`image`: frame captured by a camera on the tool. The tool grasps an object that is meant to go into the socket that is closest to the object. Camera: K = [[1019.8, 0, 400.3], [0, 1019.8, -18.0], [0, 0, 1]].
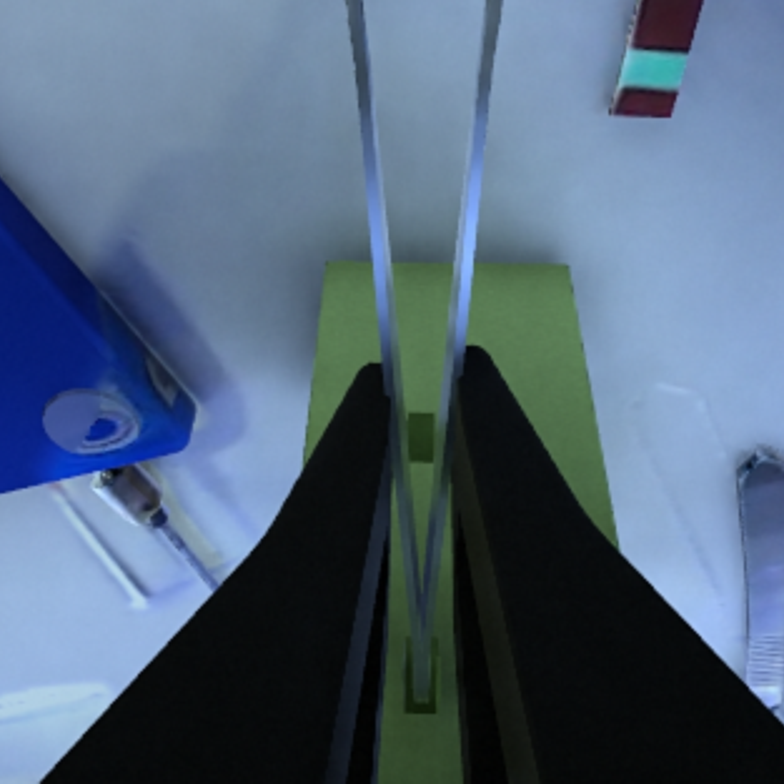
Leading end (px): (421, 683)
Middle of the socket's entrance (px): (421, 674)
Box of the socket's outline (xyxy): [401, 636, 441, 714]
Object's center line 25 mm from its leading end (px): (421, 586)
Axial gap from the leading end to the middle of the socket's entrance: 0.9 mm
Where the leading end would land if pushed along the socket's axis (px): (421, 686)
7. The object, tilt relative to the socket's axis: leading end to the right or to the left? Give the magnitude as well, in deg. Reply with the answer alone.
0°
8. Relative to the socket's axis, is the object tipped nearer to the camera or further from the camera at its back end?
Nearer
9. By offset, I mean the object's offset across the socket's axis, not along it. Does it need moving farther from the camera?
Yes.
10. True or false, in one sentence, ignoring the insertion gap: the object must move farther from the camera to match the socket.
True, it must move farther from the camera.
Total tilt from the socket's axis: 4°
